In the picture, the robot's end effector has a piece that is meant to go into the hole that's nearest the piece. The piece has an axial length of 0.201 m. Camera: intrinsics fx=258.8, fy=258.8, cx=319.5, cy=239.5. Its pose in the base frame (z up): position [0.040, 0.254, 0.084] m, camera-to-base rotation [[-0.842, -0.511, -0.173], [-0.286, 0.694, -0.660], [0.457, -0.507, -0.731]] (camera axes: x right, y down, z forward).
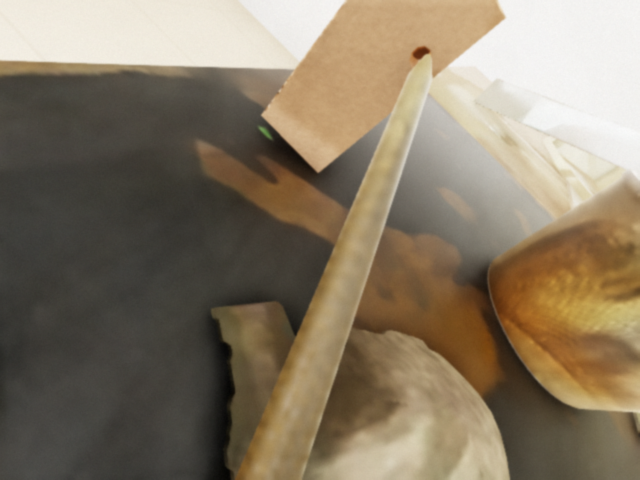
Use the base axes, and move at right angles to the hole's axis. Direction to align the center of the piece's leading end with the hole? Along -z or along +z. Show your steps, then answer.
Move right ≈ -1.0 mm, along [-0.88, 0.00, 0.48]
Move toward the bottom of the picture ≈ 6.1 mm, along [-0.48, 0.00, -0.88]
z: -1.0 × 0.48 + 6.1 × -0.88 = -5.8 mm
So: -z
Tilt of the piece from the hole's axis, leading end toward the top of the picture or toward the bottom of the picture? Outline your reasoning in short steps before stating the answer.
Leading end at [427, 57]
50 mm back along its center line: [378, 191]
If it were straight, that would be at [423, 142]
The difference has a component of 59.5 px toward the bottom of the picture
At about 5.94 px/mm, that's 59.5 / 5.94 = 10.0 mm
Its tail end leans asin(10.0 / 50) = 12° that way, so its leading end points toward the top of the picture
So: Up
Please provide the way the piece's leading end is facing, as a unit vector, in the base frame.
[0.02, -0.98, 0.22]
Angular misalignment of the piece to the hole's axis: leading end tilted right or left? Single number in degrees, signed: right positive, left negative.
5
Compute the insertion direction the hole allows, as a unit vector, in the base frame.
[0.00, -1.00, 0.00]
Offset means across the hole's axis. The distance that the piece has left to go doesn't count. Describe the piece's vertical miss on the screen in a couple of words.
Too far up
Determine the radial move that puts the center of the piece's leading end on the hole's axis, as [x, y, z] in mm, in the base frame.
[-2.1, 0.0, -5.9]
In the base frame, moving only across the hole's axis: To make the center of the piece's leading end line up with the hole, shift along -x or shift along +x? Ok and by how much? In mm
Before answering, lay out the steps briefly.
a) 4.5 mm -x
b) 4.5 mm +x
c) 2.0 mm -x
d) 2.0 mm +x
Move right ≈ -1.0 mm, along [-0.88, 0.00, 0.48]
Move toward the bottom of the picture ≈ 6.1 mm, along [-0.48, 0.00, -0.88]
x: -1.0 × -0.88 + 6.1 × -0.48 = -2.0 mm
So: c
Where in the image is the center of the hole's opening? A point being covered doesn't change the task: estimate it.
[420, 58]
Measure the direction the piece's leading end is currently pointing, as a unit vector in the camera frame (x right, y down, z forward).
[0.37, -0.80, 0.48]
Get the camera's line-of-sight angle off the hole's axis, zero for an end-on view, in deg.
11 degrees
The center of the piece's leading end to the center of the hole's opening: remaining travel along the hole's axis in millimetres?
Hard to tell from nearly end-on: probably 19 to 32 mm. A side view would settle it.
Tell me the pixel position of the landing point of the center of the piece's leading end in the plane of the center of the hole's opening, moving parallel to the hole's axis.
[428, 37]
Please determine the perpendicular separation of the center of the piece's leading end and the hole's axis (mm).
6.2 mm
